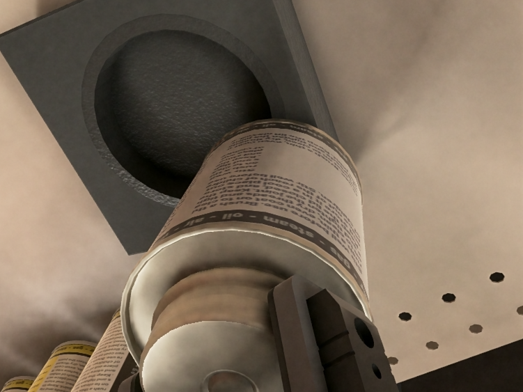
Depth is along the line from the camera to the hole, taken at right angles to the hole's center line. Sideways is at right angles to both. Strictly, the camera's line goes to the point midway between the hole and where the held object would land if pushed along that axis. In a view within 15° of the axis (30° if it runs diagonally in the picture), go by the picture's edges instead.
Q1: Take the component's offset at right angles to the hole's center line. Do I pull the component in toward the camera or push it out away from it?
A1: Pull it in toward the camera, 8 mm.

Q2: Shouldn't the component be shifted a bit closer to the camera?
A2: Yes

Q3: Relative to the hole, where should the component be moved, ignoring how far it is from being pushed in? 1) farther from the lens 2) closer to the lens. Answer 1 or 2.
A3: 2

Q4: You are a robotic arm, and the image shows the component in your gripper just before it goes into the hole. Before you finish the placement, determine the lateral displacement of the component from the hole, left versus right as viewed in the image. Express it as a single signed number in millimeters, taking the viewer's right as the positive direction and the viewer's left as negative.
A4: +47 mm

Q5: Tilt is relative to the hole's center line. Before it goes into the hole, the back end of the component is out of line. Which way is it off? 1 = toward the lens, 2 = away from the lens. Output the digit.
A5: 1
